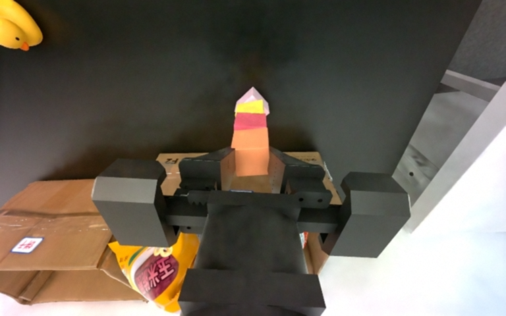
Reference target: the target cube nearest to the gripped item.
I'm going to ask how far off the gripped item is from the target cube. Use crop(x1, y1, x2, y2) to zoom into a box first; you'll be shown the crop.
crop(190, 110, 290, 210)
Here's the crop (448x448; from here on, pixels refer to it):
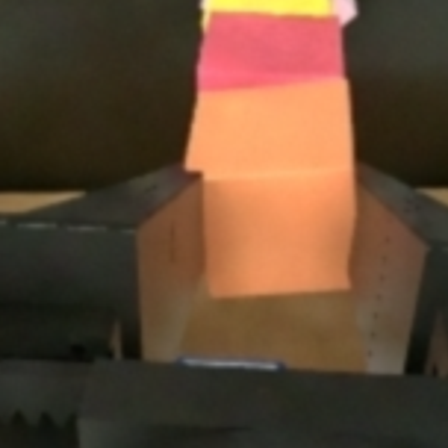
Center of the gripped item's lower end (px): (281, 144)
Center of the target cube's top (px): (269, 139)
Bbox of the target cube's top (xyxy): [196, 71, 346, 199]
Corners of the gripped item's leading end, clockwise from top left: (198, 90), (347, 76), (356, 193), (223, 203)
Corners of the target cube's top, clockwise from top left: (196, 71), (346, 77), (334, 199), (201, 194)
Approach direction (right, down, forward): [0.02, -0.63, 0.77]
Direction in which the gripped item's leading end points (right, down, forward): [0.03, -0.65, 0.76]
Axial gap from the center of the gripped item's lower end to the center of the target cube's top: 2 mm
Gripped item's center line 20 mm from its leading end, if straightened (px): (279, 193)
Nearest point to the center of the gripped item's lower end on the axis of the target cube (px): (269, 144)

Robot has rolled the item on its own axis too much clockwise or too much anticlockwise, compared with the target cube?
anticlockwise

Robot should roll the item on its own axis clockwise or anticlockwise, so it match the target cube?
clockwise

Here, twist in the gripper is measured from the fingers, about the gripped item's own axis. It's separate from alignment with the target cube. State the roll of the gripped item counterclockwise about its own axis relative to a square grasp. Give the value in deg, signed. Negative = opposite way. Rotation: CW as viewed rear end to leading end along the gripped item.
10

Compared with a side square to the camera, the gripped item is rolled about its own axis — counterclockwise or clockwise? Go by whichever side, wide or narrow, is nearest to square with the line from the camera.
Counterclockwise

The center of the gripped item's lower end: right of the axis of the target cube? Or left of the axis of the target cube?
Right

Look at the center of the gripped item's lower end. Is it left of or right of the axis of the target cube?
Right
